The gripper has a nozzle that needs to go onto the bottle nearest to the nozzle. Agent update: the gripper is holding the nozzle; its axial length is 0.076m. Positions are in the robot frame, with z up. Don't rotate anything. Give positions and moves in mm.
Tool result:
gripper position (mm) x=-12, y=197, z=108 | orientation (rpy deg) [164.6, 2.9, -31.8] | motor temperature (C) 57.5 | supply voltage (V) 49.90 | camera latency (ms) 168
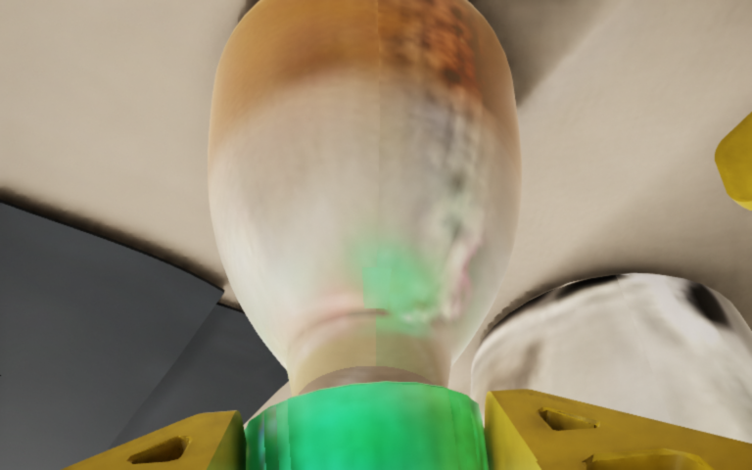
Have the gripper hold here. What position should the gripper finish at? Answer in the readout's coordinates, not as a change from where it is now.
x=-12, y=197, z=108
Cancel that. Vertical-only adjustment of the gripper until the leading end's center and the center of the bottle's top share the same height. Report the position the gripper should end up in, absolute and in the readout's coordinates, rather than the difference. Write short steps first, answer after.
Now at x=-12, y=197, z=108
Move by x=0, y=0, z=-11
x: -12 + 0 = -12
y: 197 + 0 = 197
z: 108 - 11 = 97
Answer: x=-12, y=197, z=97
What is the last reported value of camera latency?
168 ms
